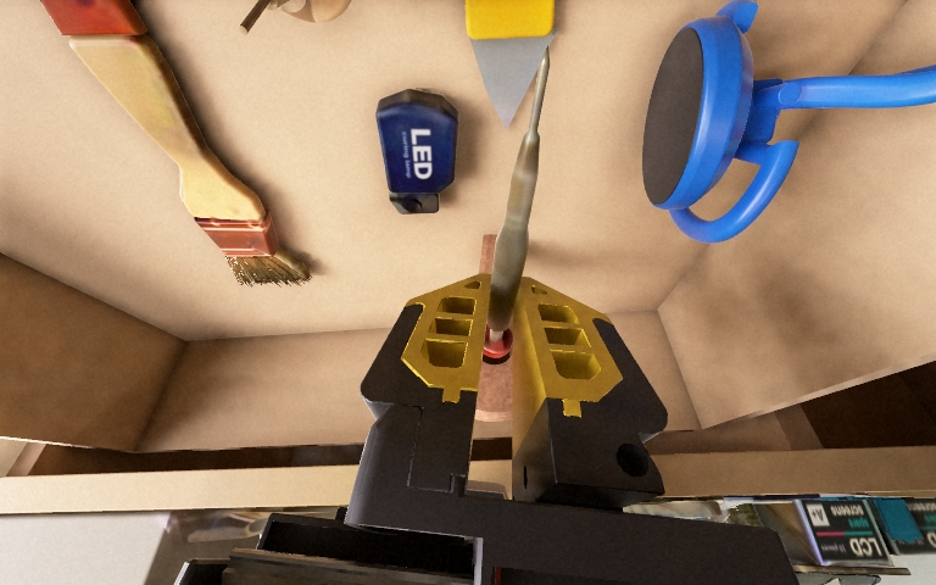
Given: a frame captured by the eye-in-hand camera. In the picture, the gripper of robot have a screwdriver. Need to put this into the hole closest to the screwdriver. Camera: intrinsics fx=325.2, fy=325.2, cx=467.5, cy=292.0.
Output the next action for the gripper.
Swing the screwdriver's back end 3 degrees towards the camera, pivoting on its leading end. Then slide it straight in.

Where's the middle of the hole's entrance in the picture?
(493, 345)

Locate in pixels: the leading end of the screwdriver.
(494, 342)

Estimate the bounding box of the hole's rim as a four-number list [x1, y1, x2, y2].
[473, 327, 513, 364]

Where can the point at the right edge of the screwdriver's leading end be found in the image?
(511, 346)

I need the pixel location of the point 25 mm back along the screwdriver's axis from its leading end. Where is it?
(499, 316)

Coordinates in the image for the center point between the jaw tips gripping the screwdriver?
(502, 284)

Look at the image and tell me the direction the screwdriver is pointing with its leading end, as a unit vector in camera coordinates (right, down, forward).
[-0.01, 0.57, 0.82]

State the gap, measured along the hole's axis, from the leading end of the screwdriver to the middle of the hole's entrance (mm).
4

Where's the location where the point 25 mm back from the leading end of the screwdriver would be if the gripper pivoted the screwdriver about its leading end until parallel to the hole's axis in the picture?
(499, 318)

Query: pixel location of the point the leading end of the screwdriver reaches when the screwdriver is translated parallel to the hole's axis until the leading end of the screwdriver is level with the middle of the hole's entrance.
(494, 346)
